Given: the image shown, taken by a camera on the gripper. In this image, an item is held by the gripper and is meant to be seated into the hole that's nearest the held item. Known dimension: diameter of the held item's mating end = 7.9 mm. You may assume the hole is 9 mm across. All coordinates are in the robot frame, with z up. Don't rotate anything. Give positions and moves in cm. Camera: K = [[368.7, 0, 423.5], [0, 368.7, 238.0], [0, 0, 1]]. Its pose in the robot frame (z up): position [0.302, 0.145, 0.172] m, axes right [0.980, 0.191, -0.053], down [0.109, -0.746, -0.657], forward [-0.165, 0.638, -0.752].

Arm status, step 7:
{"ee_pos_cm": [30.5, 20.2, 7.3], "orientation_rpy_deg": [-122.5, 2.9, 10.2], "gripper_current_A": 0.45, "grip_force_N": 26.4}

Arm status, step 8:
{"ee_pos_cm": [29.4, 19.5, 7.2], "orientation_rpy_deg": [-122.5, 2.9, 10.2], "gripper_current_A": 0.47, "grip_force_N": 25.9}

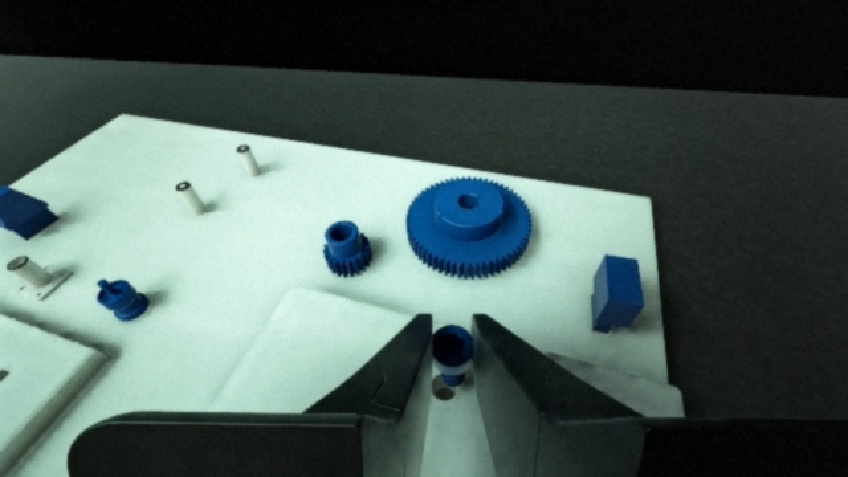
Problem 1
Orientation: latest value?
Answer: [-122.5, 2.9, 10.2]
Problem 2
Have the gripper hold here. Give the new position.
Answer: [29.4, 19.5, 7.2]
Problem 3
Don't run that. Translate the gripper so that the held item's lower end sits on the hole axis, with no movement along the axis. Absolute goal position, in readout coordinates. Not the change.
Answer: [29.2, 19.2, 7.2]
